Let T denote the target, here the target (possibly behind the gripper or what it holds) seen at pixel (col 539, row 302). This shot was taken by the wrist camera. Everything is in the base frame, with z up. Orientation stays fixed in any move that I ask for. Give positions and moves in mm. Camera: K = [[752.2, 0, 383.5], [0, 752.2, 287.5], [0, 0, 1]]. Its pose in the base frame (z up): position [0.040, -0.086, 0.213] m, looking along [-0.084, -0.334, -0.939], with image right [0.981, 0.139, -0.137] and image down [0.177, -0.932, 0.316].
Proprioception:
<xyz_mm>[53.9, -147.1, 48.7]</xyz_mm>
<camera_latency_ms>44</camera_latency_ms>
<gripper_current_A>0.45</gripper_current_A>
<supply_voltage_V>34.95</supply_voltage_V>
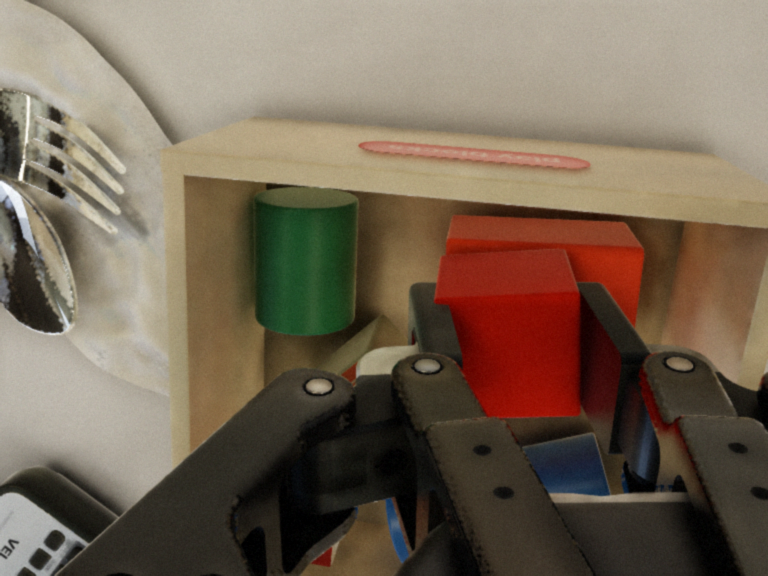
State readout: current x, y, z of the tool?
[53.9, -147.1, 48.7]

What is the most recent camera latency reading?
44 ms

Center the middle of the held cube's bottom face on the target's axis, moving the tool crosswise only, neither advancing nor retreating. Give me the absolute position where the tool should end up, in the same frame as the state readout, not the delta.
[62.2, -145.0, 48.7]
